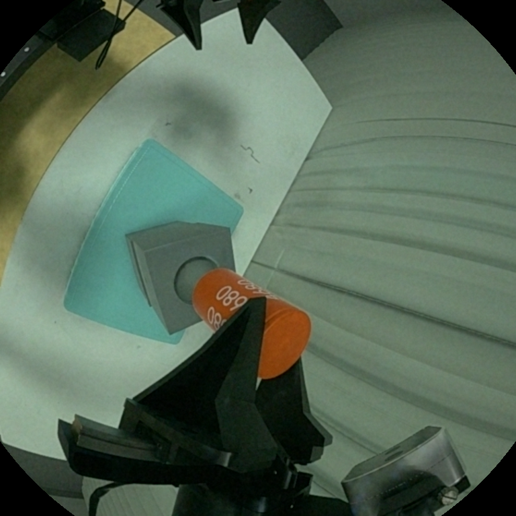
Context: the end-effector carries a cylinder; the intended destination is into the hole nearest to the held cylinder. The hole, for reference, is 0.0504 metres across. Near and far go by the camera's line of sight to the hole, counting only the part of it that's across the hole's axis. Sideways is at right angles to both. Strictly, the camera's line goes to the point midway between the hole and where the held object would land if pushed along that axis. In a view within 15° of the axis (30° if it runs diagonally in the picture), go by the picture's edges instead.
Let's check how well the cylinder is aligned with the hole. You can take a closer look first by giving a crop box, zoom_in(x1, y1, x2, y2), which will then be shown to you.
zoom_in(120, 200, 320, 400)
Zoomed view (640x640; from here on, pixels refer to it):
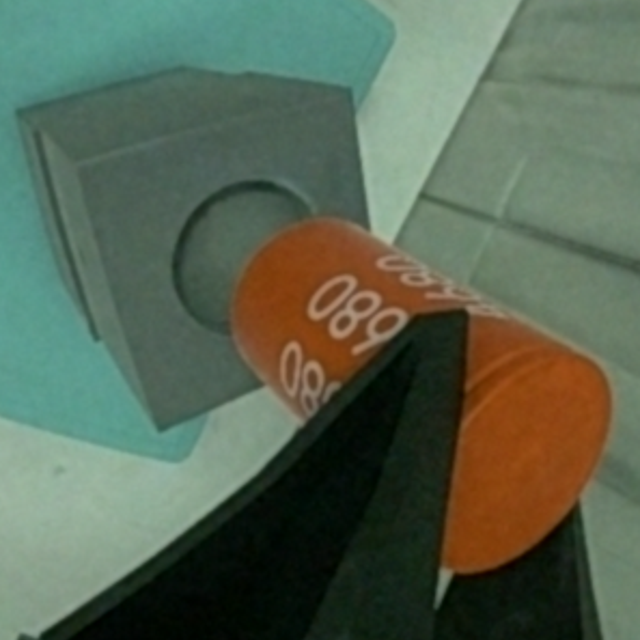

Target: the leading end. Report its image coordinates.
(313, 303)

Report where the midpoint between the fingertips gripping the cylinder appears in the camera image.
(491, 375)

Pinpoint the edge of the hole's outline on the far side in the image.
(305, 299)

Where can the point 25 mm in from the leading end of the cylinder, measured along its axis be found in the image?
(363, 344)

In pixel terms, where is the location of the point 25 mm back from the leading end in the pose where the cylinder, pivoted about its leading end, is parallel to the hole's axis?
(368, 339)

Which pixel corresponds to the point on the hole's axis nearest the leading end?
(320, 309)

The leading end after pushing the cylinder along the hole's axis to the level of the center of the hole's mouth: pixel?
(244, 255)

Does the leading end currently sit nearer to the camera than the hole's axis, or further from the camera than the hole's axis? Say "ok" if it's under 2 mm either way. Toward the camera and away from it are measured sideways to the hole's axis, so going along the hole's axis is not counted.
Nearer

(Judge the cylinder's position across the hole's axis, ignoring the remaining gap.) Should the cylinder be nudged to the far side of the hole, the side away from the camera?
Yes

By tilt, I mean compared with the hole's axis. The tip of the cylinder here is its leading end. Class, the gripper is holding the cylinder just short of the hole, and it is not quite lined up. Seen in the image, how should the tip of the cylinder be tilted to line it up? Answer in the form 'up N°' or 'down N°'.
down 3.6°

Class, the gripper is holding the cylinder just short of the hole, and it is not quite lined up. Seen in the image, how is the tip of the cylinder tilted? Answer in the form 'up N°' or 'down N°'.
up 3.6°
